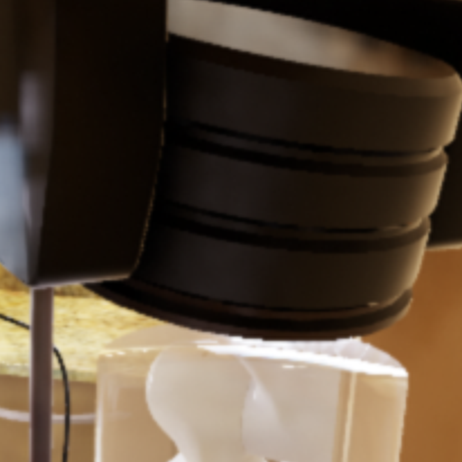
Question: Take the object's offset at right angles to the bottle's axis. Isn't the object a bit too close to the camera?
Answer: No
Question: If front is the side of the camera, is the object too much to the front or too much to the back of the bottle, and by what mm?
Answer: Too much to the back, 3.6 mm.
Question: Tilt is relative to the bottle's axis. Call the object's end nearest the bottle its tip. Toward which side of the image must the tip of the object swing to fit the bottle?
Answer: Right
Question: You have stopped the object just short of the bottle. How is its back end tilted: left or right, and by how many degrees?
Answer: Right, 6°
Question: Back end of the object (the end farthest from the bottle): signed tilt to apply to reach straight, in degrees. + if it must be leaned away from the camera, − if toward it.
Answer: 9°
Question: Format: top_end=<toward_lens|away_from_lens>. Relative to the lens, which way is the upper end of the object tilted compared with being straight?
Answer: top_end=toward_lens
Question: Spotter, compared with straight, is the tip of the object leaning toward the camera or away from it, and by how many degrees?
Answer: Away from the camera, 9°
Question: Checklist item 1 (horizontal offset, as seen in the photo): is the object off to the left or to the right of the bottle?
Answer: Left
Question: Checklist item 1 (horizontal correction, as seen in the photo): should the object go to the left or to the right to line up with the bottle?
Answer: Right
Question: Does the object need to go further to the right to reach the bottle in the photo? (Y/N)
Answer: Y
